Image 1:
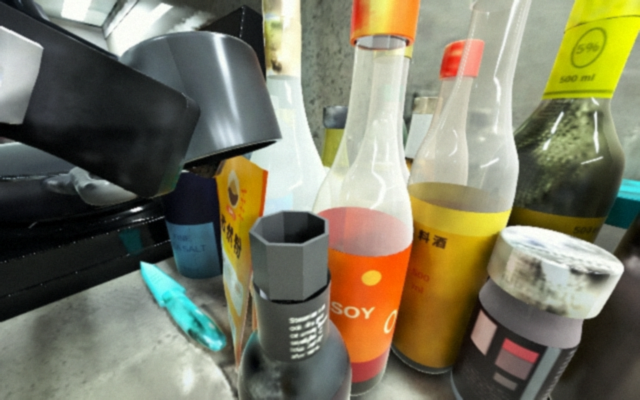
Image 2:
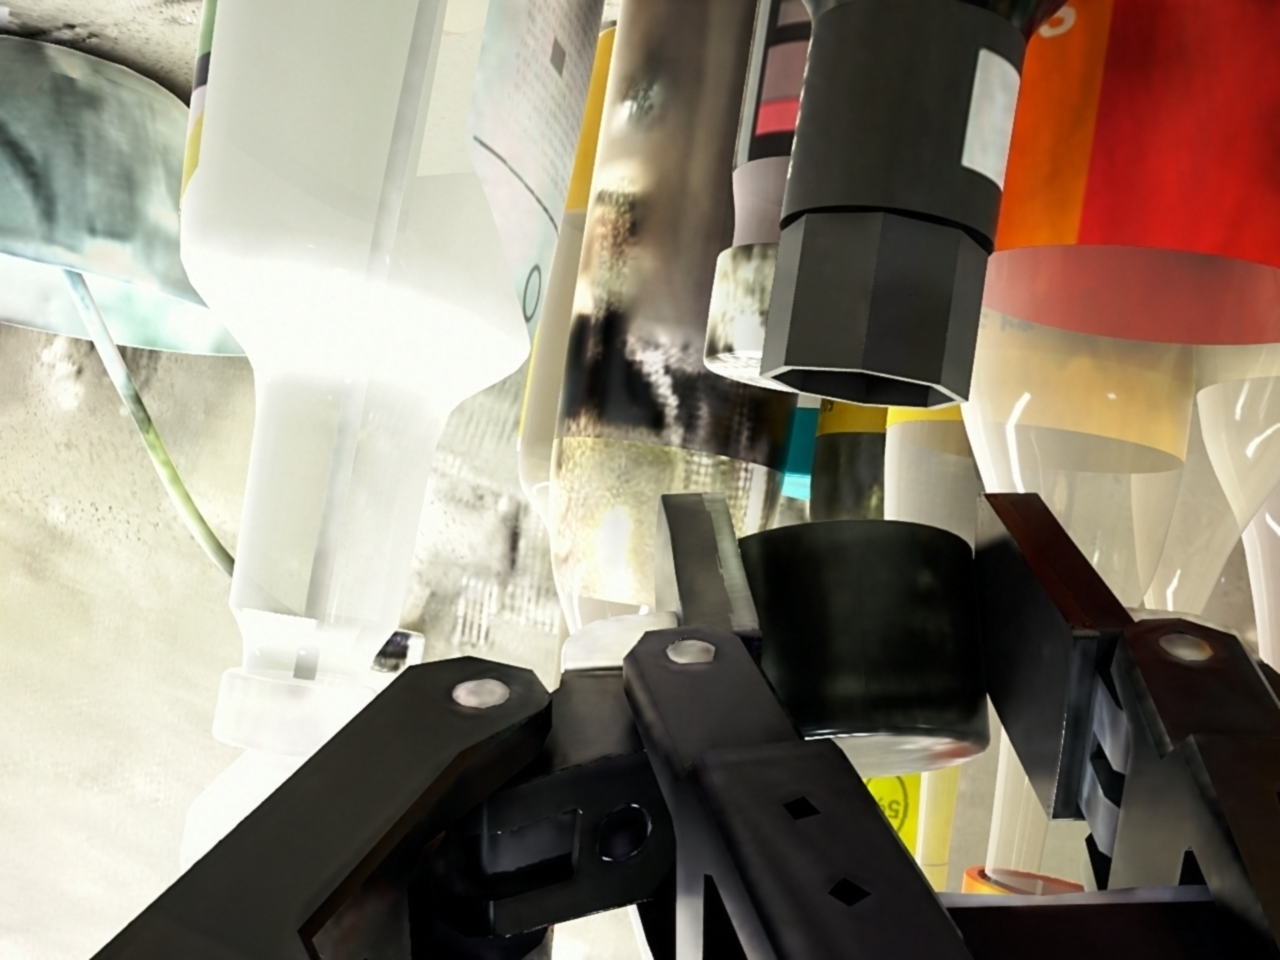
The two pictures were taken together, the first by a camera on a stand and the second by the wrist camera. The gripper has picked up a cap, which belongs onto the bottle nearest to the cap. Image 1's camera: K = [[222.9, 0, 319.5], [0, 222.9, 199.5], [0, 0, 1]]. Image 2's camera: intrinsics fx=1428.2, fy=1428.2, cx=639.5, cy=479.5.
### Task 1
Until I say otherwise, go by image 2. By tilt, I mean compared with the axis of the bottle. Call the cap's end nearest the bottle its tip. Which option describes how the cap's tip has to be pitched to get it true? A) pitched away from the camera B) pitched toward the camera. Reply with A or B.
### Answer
B

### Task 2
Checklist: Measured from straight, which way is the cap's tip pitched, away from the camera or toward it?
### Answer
The tip is pitched 14° away from the camera.

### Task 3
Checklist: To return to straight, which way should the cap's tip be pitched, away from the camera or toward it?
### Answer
The tip should be pitched 14° toward the camera.

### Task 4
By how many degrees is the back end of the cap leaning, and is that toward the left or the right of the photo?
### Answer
12°, toward the right.

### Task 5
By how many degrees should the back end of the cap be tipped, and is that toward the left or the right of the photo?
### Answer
12°, toward the left.

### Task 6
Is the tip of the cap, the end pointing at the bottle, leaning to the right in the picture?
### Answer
No

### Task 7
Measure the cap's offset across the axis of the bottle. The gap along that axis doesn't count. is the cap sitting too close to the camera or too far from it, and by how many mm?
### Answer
too close to the camera, 18.1 mm

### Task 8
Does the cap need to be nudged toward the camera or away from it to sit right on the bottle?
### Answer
Away from it

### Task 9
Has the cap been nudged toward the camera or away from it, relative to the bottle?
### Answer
Toward it
